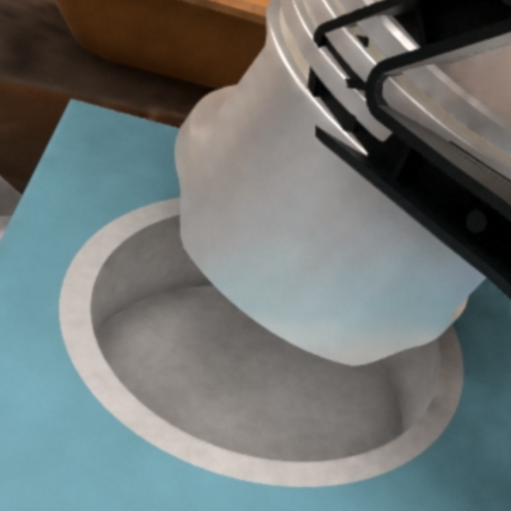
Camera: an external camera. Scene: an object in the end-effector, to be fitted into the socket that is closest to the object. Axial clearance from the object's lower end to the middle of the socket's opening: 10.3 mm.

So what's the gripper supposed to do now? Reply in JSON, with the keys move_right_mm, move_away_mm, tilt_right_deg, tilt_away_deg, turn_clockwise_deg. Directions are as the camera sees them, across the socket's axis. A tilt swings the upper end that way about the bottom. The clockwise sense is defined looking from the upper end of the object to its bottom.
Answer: {"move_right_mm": -0.3, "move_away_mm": -10.3, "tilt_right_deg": -17, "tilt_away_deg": -4, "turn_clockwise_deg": 0}
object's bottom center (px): [310, 238]
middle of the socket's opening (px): [278, 320]
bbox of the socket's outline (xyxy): [91, 209, 439, 461]
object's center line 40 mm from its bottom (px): [457, 63]
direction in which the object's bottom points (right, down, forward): [-0.64, 0.66, 0.39]
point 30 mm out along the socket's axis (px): [331, 176]
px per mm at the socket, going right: 6.2
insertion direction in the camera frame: [-0.39, 0.75, 0.53]
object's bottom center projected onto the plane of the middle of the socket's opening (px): [293, 283]
